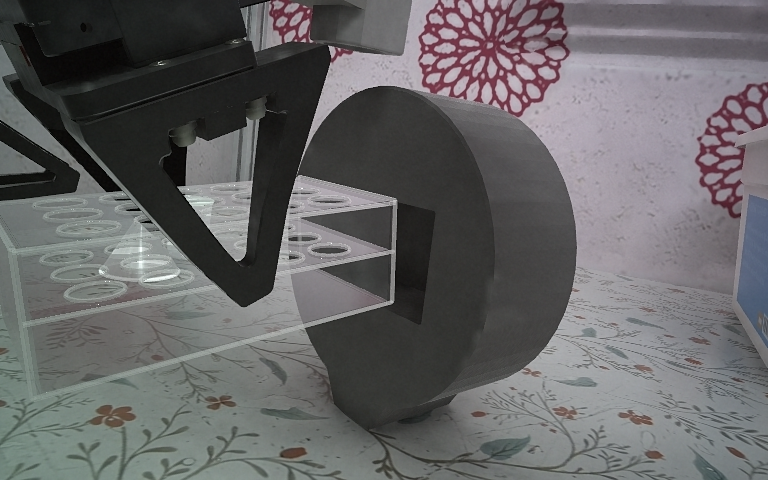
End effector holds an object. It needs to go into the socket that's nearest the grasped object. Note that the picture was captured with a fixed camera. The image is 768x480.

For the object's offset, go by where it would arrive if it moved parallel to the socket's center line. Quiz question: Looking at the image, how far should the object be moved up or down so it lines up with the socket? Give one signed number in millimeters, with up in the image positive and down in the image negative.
-6.8 mm
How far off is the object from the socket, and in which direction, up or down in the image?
6.8 mm up
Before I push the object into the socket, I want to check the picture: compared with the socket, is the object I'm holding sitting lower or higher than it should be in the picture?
higher
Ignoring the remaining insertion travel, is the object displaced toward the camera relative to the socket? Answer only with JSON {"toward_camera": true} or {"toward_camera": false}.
{"toward_camera": false}
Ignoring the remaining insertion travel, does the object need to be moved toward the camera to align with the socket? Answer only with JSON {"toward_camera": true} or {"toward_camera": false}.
{"toward_camera": true}
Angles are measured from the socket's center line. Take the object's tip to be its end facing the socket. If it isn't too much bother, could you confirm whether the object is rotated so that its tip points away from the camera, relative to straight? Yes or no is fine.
No
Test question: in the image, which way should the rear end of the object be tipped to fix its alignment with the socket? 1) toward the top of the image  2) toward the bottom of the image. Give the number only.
1
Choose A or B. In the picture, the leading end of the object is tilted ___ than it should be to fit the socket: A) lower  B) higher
B
